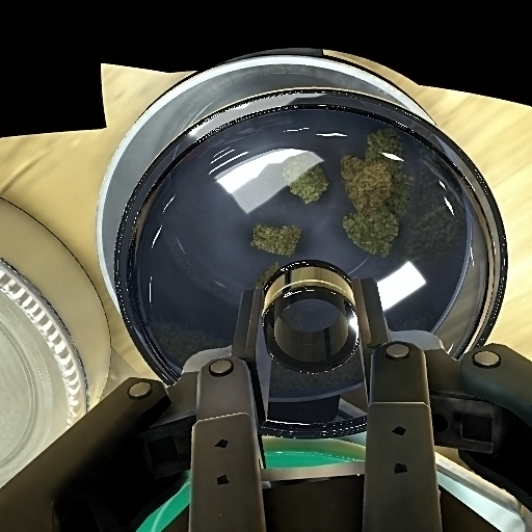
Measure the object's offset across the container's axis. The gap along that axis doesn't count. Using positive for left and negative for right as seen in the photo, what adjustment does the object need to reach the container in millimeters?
+8 mm
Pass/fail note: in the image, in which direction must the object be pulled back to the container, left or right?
Left
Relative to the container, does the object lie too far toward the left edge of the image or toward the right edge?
It lies too far toward the right edge.
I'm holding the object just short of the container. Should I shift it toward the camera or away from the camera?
I should shift it toward the camera.
